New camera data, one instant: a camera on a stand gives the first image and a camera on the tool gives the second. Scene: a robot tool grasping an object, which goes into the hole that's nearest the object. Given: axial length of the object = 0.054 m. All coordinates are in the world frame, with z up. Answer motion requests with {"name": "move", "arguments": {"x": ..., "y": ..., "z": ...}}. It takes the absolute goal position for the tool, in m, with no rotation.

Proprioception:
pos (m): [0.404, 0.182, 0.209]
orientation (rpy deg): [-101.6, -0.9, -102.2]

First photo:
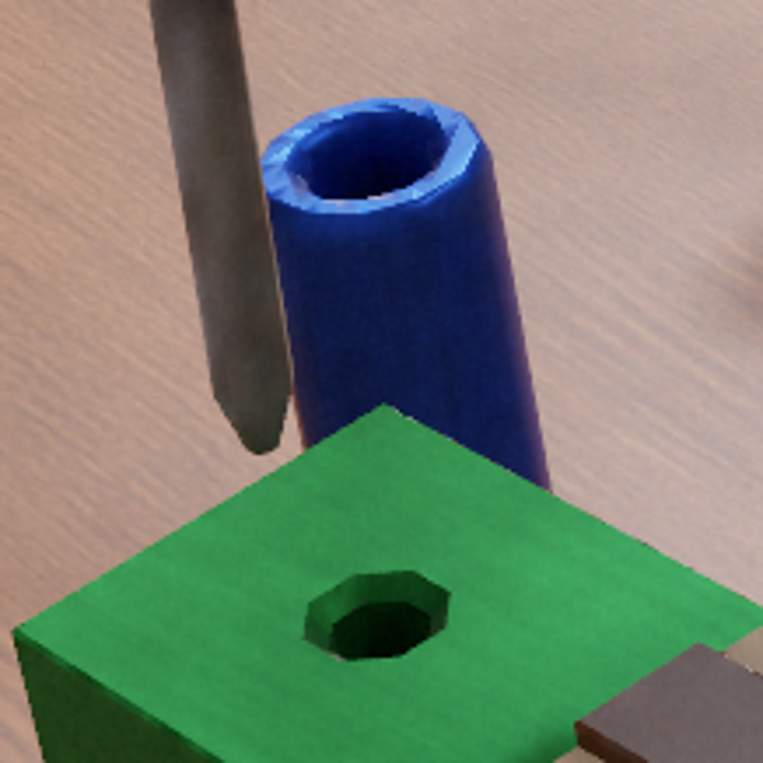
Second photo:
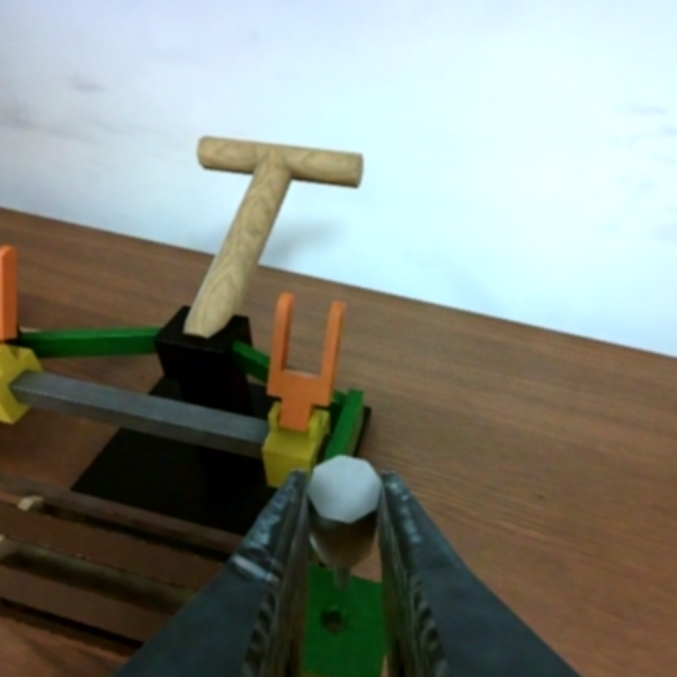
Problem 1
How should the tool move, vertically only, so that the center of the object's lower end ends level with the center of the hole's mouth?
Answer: {"name": "move", "arguments": {"x": 0.404, "y": 0.182, "z": 0.196}}
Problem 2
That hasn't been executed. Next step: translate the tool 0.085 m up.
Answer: {"name": "move", "arguments": {"x": 0.404, "y": 0.182, "z": 0.294}}
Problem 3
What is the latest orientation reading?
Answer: [-101.6, -0.9, -102.2]
